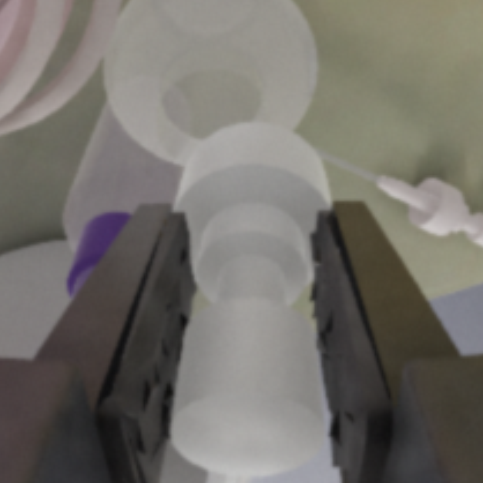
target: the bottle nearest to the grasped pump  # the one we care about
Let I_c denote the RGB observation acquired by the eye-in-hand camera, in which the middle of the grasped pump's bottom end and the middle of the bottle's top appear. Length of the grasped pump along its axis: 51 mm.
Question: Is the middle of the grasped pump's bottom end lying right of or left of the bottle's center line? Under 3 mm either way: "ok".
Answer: Right
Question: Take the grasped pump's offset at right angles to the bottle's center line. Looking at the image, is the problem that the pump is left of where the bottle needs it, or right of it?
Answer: It's right of it.
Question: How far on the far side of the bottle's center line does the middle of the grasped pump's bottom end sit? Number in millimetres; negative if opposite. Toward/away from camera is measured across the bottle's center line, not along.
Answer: 11.8
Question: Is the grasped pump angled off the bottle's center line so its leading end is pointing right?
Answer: Yes
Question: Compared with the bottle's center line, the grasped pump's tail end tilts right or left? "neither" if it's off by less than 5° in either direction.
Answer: Left
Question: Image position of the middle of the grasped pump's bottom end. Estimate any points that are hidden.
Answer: [254, 187]
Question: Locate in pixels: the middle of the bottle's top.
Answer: [211, 94]
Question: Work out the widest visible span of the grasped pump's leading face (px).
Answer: 144 px
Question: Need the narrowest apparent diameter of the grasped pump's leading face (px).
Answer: 123 px
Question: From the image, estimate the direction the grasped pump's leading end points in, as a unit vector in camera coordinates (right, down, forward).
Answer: [0.00, -0.59, 0.81]
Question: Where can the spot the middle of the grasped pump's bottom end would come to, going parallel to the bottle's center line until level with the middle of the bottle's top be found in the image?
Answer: [247, 145]
